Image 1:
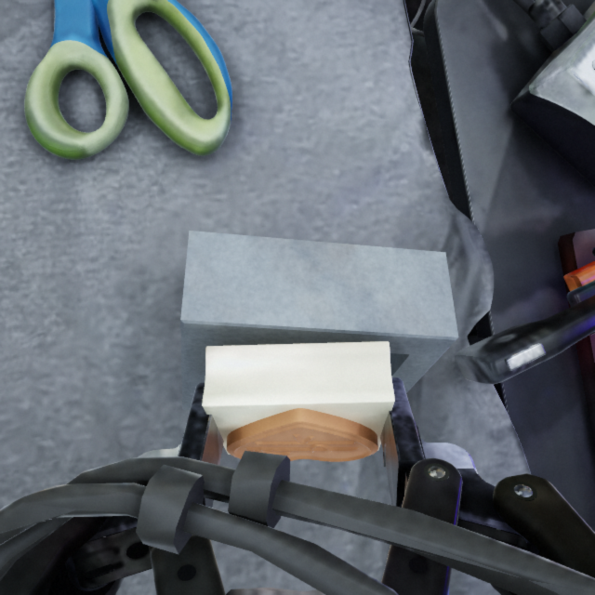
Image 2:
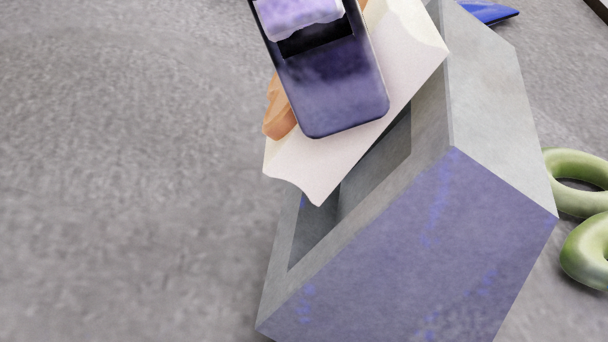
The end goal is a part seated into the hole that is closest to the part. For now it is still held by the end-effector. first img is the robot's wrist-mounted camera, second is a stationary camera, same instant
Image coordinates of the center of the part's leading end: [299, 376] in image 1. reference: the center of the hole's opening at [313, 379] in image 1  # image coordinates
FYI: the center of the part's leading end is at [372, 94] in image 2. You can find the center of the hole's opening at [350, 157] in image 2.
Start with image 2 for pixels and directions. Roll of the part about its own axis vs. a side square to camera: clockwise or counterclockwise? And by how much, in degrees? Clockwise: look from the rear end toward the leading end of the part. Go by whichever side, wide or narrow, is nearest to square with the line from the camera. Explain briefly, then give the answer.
Across its leading end, its midline runs from [317, 161] to [432, 20]
Square to the camera, that would run from [319, 170] to [426, 16]
So it's rolled about 15° clockwise
Final answer: clockwise, 15°
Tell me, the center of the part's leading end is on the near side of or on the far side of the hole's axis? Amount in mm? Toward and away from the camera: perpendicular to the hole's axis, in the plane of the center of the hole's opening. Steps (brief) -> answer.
Image 2: leading end at [372, 94], hole at [350, 157]
Image 1: leading end at [299, 376], hole at [313, 379]
Let g be the gap along the axis, d the offset away from image 2's camera, and s the offset downward in image 2
s ≈ -17.6 mm
In image 2 it looks 4.4 mm out along the axis: 0.95 g + 0.31 d + 0.01 s = 4.4
In image 1 it looks -4.1 mm across the axis (right is positive): -0.95 d + 0.31 s = -4.1
Solving: g = 5.3 mm, d = -1.4 mm
Final answer: near side, 1.4 mm
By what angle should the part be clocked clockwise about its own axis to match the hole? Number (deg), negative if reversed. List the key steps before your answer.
Across its leading end, its midline runs from [317, 161] to [432, 20]
Matched to the hole, that would run from [318, 152] to [434, 27]
So it's rolled about 11° counterclockwise
Final answer: 11
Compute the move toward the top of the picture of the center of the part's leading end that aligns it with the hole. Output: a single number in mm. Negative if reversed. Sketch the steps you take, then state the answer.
Leading end at [372, 94], hole at [350, 157]
Gap along the axis ≈ 5.4 mm
Pushed straight in, it lands at [387, 105]
Its miss has a component of 63.6 px toward the top of the picture
Scale that way ≈ 3.62 px/mm
Offset = 63.6 / 3.62 = 17.6 mm
Final answer: -17.6
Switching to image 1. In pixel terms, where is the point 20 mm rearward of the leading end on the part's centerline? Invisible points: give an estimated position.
[301, 439]
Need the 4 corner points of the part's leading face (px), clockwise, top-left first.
[205, 345], [389, 340], [374, 401], [229, 404]
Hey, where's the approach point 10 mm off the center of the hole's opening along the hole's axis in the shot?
[313, 407]
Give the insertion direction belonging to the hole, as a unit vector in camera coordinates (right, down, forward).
[-0.01, -0.88, 0.48]
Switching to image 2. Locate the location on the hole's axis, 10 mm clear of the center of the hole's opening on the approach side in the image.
[321, 138]
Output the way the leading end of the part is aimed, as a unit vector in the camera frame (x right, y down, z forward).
[0.81, 0.51, 0.27]
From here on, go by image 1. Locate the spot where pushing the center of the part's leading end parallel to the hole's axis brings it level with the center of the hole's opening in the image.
[299, 360]
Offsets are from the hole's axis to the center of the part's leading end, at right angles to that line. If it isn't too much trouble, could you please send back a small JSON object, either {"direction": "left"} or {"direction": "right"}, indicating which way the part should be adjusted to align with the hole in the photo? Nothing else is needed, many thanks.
{"direction": "right"}
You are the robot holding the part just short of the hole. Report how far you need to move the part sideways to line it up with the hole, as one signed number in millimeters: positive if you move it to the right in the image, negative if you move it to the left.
+4.3 mm
